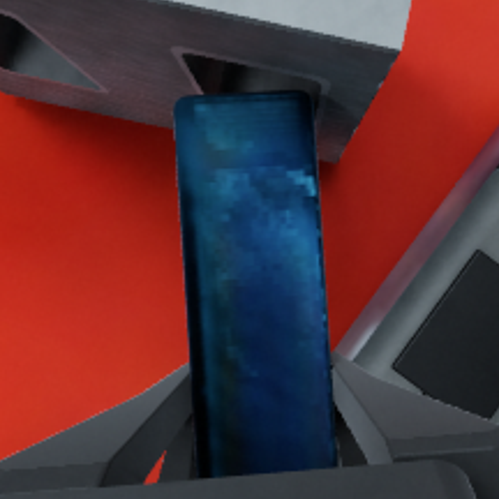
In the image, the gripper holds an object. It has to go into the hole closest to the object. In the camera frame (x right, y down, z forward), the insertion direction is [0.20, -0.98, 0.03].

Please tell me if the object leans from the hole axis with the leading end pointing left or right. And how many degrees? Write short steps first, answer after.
Leading end at (248, 117)
50 mm back along its center line: (260, 288)
If it were straight, that would be at (213, 285)
The difference has a component of 46.1 px right
At about 3.45 px/mm, that's 46.1 / 3.45 = 13.4 mm
Its rear end leans asin(13.4 / 50) = 16° that way, so its leading end points left
Final answer: 16° left
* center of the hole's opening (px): (258, 101)
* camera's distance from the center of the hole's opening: 18.9 cm
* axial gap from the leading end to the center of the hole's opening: 5.8 mm
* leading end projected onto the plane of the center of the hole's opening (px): (253, 98)
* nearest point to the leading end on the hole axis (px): (254, 120)
